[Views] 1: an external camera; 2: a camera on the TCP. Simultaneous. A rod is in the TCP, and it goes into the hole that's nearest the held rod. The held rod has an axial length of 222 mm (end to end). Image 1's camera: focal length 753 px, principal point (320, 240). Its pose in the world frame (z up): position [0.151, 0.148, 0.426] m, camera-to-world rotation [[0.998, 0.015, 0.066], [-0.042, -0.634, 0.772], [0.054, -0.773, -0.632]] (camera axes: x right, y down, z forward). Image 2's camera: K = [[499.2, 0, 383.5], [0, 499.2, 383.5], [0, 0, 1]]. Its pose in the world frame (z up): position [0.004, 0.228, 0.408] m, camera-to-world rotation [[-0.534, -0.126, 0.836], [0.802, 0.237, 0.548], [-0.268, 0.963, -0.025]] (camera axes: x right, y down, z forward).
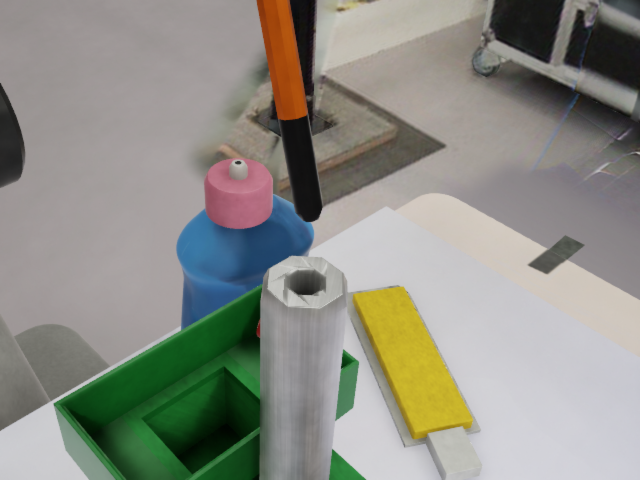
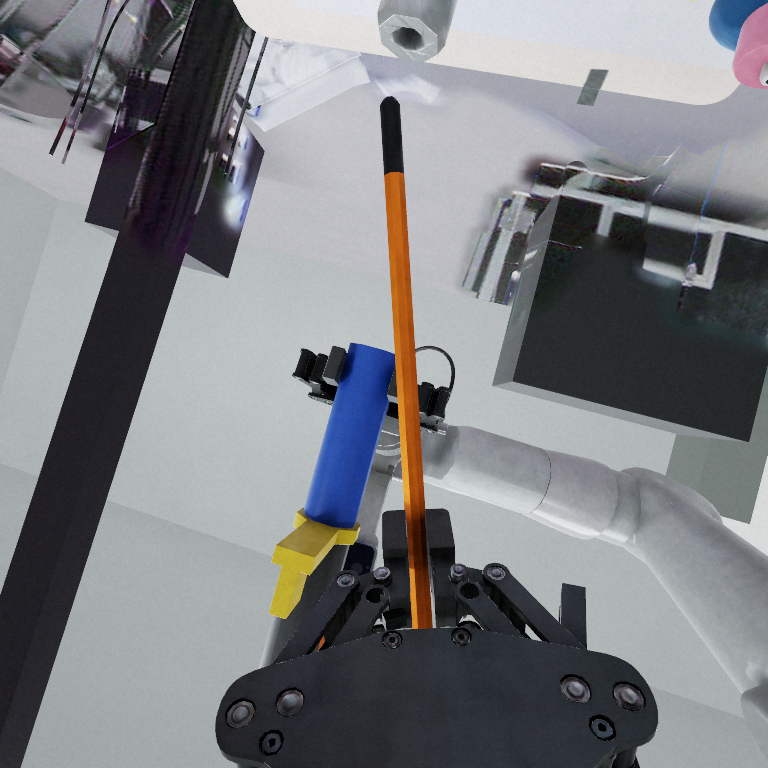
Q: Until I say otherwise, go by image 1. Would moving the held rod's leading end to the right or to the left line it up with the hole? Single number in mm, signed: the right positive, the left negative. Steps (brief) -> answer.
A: Leading end at (311, 219), hole at (305, 280)
Gap along the axis ≈ 22.0 mm
Pushed straight in, it lands at (307, 282)
Its miss has a component of 2.1 px to the right
Scale that way ≈ 3.62 px/mm
Offset = 2.1 / 3.62 = 0.6 mm
So: -0.6
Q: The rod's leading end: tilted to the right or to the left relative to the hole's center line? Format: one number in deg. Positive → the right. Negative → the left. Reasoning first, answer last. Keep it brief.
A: Leading end at (311, 219)
30 mm back along its center line: (291, 106)
If it were straight, that would be at (317, 117)
The difference has a component of 26.8 px to the left
At about 4.22 px/mm, that's 26.8 / 4.22 = 6.4 mm
Its rear end leans asin(6.4 / 30) = 12° that way, so its leading end points to the right
So: 12
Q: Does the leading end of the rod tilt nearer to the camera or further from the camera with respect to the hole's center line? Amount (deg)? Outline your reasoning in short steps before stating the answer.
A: If it were straight, the rod would be seen about 52° from end-on
It's seen about 67° from end-on
Its rear end leans 67 - 52 = 15° further from the camera, so its leading end points nearer to the camera
So: 15° nearer
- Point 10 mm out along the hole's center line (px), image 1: (306, 253)
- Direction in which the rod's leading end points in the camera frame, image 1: [0.15, 0.90, 0.41]
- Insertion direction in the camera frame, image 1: [-0.05, 0.77, 0.63]
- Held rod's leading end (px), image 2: (389, 99)
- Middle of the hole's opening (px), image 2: (408, 40)
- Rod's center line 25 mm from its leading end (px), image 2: (393, 169)
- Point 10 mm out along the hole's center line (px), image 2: (401, 67)
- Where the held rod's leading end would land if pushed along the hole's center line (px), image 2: (406, 39)
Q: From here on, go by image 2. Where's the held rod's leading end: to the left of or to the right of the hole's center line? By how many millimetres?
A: 0.9 mm left
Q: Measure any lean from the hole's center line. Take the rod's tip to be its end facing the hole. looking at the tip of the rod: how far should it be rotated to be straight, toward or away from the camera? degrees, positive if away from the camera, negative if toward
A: -4°
